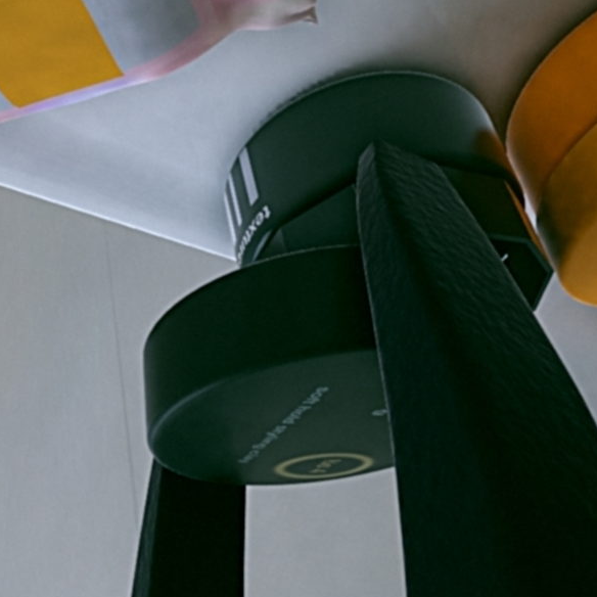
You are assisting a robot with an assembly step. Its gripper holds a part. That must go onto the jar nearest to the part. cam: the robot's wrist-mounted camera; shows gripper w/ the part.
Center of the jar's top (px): [405, 323]
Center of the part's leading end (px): [319, 342]
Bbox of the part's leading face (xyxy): [143, 241, 493, 410]
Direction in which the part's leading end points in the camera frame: [-0.14, -0.87, 0.48]
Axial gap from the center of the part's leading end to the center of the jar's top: 3 mm
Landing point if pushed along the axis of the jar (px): [315, 328]

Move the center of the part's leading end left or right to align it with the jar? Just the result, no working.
Right

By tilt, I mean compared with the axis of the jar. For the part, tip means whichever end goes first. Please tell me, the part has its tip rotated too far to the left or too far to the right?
Too far to the right.

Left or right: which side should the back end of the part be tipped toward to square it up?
Right

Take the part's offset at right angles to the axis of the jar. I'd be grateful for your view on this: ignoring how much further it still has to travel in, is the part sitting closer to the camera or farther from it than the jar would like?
closer

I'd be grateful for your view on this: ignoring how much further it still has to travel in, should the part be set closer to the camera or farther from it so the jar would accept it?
farther
